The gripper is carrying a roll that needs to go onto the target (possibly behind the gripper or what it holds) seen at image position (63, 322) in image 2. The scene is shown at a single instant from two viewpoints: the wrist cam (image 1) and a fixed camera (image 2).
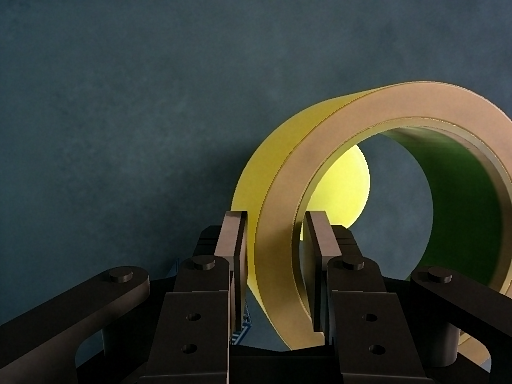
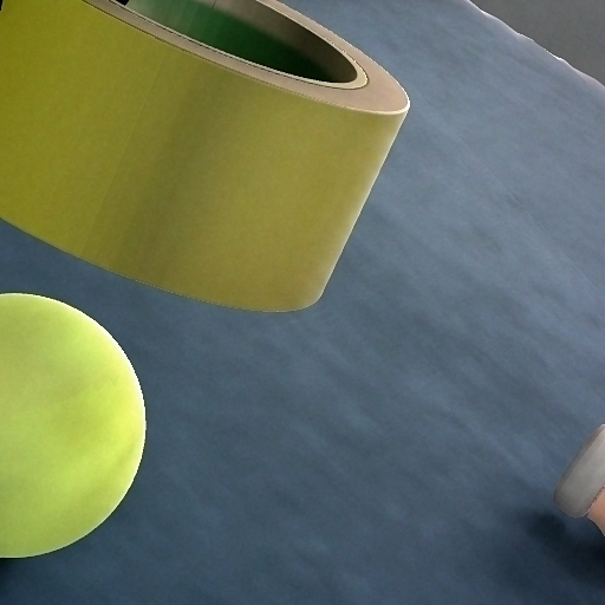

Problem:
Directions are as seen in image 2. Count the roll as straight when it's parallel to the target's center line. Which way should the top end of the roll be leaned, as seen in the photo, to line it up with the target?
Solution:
Right

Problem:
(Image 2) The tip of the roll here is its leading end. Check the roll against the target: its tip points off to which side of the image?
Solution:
Right

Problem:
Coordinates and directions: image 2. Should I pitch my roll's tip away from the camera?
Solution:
Yes.

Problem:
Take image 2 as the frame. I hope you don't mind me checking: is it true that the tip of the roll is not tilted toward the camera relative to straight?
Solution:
No
